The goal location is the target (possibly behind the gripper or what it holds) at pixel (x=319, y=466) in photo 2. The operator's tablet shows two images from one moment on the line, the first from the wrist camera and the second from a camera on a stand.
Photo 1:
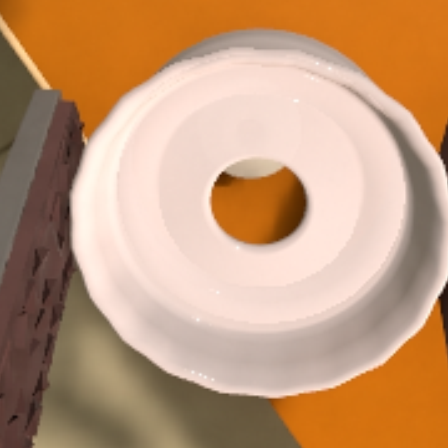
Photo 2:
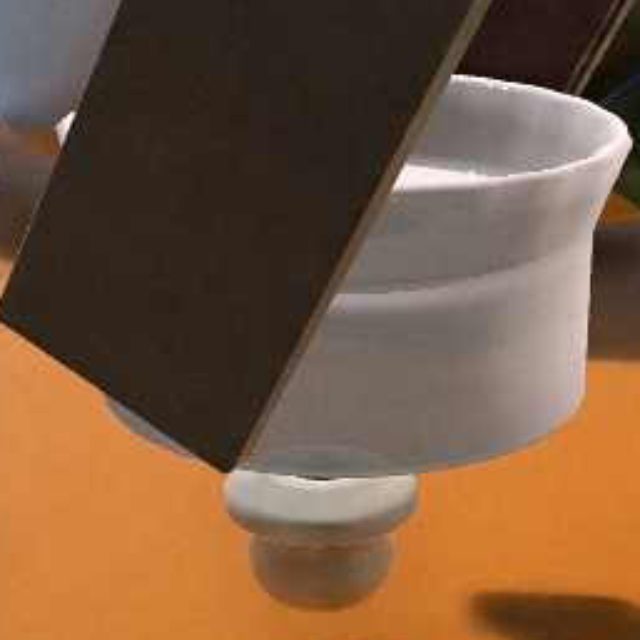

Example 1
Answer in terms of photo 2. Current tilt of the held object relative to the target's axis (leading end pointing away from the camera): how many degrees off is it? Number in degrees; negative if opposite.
1
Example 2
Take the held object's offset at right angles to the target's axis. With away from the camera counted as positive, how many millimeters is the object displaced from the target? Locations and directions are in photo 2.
0.8 mm
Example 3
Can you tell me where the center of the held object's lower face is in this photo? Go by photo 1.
(259, 162)
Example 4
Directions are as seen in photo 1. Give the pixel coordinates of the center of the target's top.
(249, 132)
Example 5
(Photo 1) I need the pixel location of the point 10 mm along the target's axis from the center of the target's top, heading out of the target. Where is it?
(248, 155)
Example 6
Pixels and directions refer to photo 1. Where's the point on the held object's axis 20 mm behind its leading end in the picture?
(256, 223)
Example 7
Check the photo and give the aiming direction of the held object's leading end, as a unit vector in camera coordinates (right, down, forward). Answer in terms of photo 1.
[0.11, -0.27, 0.96]
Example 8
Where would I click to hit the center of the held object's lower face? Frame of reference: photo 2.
(345, 379)
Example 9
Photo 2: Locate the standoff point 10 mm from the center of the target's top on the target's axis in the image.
(318, 359)
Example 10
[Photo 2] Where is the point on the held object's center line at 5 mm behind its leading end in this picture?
(346, 325)
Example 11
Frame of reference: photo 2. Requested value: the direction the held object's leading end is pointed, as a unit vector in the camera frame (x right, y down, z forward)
[-0.02, 0.95, 0.30]
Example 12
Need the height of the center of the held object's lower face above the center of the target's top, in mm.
7.8 mm
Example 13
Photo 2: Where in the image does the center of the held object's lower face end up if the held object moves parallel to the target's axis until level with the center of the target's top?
(345, 462)
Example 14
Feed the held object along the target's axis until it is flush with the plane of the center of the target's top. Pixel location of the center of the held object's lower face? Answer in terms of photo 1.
(259, 143)
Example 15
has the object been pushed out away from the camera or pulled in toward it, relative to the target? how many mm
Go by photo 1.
pushed out away from the camera, 1.9 mm
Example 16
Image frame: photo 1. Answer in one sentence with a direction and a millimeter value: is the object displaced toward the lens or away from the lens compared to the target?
It is displaced 1.9 mm away from the lens.
